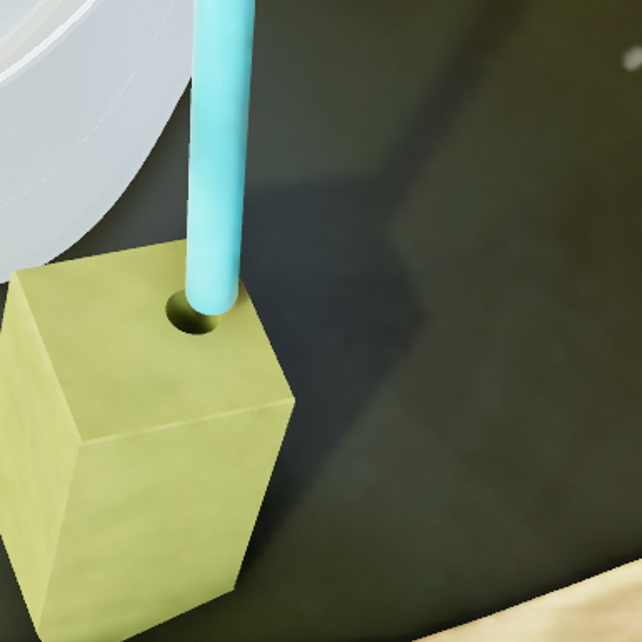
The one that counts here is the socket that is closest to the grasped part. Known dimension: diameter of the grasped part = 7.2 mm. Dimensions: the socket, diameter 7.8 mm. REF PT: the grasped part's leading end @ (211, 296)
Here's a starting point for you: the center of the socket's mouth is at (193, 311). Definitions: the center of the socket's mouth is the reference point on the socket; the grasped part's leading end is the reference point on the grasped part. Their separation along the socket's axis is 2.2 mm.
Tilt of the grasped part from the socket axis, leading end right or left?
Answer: right
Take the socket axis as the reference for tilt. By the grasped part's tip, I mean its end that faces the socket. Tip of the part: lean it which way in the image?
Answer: Left
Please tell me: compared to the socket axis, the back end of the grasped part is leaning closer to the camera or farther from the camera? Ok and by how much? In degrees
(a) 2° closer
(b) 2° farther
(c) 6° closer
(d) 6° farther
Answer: c
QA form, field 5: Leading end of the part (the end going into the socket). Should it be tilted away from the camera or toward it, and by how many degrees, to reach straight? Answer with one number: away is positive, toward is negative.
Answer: -6°
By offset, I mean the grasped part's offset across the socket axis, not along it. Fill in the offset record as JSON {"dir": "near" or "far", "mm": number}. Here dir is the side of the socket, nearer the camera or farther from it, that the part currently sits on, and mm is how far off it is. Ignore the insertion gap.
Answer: {"dir": "far", "mm": 1.6}
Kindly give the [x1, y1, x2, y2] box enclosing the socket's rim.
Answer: [165, 289, 221, 334]
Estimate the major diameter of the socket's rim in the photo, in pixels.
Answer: 57 px
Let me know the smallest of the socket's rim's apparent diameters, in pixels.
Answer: 45 px
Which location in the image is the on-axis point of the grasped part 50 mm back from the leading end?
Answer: (221, 70)
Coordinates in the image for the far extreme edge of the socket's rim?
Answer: (199, 290)
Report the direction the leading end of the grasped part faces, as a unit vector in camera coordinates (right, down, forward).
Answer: [-0.03, 0.52, 0.85]
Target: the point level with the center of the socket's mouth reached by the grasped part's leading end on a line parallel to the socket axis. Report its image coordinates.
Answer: (208, 306)
